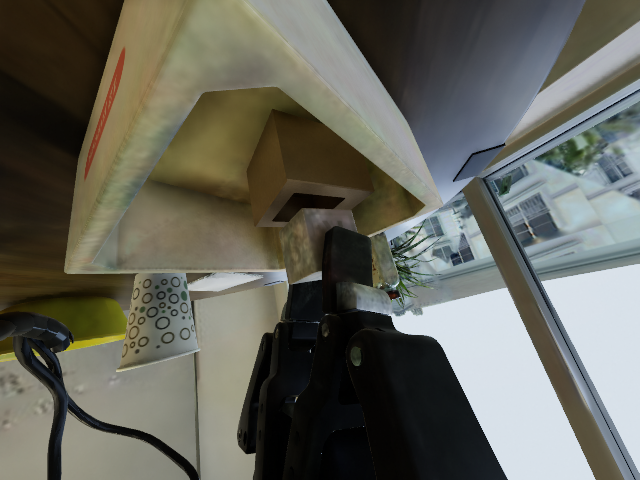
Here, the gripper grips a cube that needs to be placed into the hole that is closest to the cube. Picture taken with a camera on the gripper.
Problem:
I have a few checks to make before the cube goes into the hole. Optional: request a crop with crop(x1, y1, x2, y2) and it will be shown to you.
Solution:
crop(220, 120, 390, 290)
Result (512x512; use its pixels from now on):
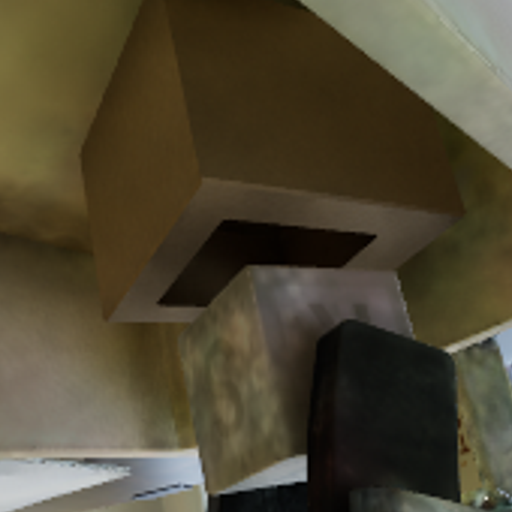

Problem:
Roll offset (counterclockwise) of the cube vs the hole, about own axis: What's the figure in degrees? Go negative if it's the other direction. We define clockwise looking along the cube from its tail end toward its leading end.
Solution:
1

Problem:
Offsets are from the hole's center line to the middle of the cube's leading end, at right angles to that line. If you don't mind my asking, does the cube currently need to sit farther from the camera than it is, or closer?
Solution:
farther

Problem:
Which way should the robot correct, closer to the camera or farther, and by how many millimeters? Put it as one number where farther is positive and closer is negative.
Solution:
+4 mm

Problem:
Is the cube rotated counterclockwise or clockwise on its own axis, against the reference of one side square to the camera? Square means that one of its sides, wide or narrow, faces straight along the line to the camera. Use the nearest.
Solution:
Clockwise

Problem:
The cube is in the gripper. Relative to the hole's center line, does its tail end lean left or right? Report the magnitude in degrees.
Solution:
0°

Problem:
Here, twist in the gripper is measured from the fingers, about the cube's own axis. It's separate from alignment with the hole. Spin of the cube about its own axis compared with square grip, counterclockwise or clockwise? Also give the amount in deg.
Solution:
0°
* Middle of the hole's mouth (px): (264, 271)
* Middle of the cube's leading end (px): (282, 303)
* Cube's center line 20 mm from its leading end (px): (307, 410)
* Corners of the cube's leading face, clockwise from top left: (245, 261), (397, 268), (309, 333), (174, 336)
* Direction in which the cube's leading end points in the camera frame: [-0.22, -0.94, 0.27]
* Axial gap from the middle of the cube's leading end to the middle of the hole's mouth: 9 mm
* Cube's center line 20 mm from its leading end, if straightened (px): (307, 409)
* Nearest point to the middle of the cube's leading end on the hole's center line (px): (273, 313)
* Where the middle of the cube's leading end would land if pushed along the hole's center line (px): (272, 260)
